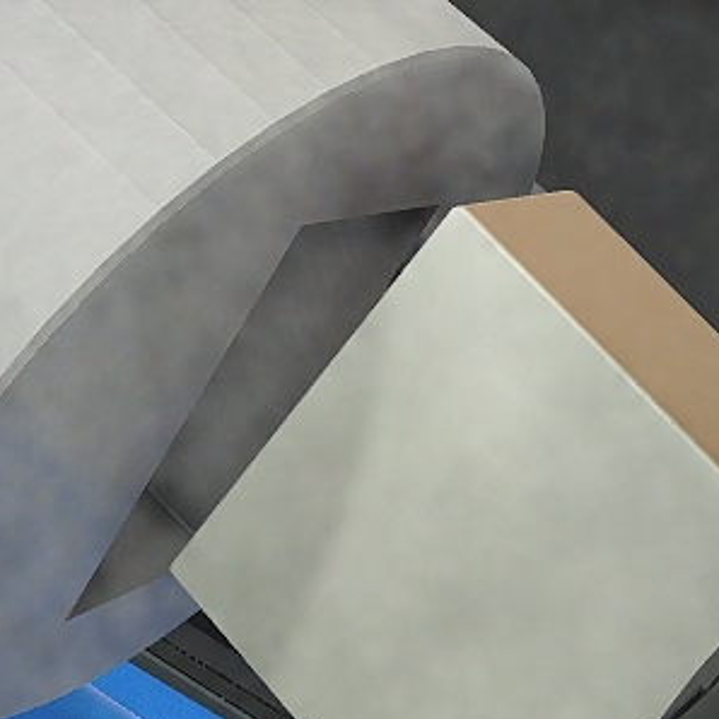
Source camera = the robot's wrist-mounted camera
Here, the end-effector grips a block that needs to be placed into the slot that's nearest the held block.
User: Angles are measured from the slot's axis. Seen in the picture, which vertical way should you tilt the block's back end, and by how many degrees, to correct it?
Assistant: Up, 5°
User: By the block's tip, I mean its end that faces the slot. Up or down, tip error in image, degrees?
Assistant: Up 5°
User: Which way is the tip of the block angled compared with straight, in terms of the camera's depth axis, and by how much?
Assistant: Toward the camera, 2°
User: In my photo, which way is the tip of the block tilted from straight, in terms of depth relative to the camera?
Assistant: Toward the camera
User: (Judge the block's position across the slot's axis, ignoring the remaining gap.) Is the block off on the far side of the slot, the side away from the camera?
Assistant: No
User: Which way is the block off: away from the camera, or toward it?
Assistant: toward
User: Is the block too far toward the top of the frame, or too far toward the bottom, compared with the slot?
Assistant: Too far toward the top
